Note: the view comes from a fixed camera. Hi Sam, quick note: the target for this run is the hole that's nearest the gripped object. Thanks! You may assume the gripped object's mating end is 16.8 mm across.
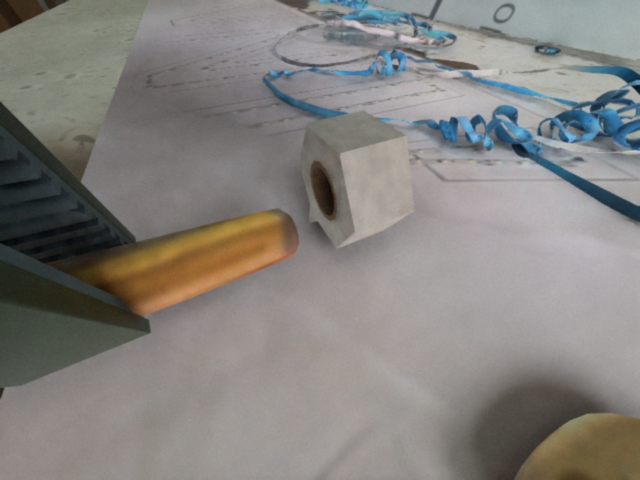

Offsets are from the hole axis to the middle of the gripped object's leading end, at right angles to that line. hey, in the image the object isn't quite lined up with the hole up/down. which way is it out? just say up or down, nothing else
down

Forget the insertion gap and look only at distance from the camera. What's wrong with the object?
Too close to the camera.

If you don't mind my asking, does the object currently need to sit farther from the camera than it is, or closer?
farther

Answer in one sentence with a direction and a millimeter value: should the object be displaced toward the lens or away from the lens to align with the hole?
It should be displaced 4 mm away from the lens.

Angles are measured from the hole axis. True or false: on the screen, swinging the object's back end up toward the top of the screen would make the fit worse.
True

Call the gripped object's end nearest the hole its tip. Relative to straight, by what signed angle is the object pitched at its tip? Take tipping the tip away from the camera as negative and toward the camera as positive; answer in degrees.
-6°
